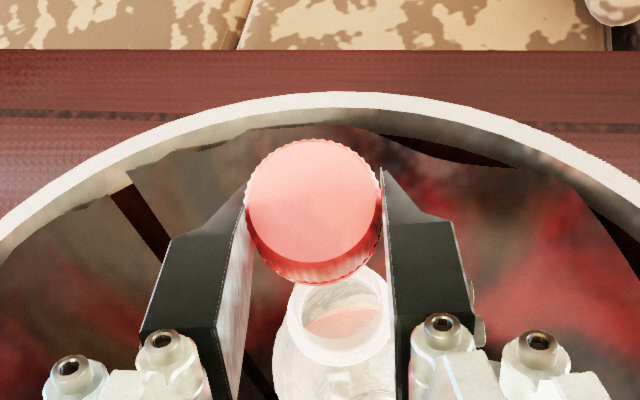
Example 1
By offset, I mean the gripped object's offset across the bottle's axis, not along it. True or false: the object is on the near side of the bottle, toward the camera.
False
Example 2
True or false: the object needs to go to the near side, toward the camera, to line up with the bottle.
True
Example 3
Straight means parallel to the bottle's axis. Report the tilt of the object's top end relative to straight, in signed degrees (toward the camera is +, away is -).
+15°
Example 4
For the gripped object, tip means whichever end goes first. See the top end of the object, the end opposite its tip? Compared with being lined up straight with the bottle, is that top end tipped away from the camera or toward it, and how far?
Toward the camera, 15 degrees.
